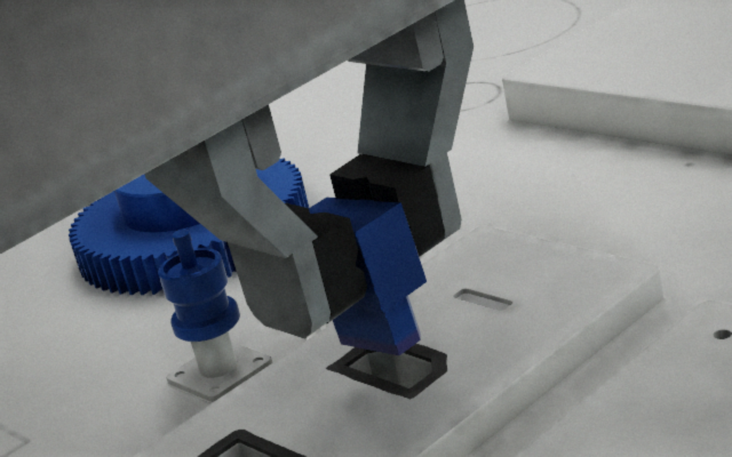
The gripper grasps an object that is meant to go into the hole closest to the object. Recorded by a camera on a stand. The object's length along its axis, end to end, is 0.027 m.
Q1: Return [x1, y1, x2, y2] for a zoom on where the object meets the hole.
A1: [230, 107, 580, 457]
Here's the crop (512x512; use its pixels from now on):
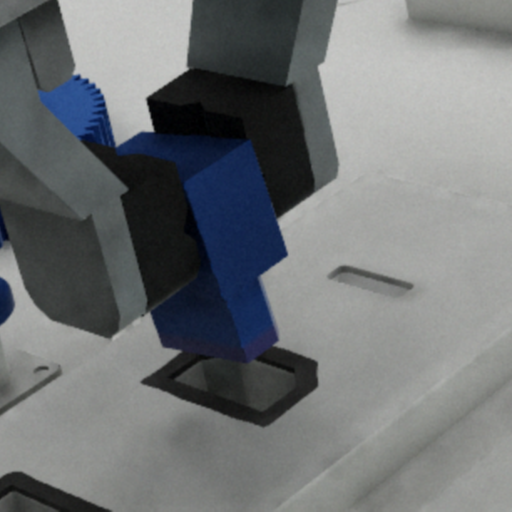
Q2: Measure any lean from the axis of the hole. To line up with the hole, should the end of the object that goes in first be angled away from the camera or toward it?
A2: away
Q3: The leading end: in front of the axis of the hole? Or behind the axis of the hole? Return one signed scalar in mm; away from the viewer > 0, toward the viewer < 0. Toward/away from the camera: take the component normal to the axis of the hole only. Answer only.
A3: -6.1
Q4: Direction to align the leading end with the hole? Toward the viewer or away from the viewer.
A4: away
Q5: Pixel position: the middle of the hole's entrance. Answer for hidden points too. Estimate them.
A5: (239, 376)
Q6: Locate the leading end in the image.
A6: (225, 340)
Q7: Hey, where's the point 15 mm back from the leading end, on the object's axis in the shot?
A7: (189, 238)
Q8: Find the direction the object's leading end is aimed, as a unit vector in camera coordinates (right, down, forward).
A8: [0.30, 0.89, 0.34]
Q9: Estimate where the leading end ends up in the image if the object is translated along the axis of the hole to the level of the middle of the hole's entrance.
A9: (239, 400)
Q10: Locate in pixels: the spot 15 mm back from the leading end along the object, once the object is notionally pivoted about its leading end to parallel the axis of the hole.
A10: (201, 239)
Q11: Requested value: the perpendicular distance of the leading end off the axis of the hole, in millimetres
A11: 6.2
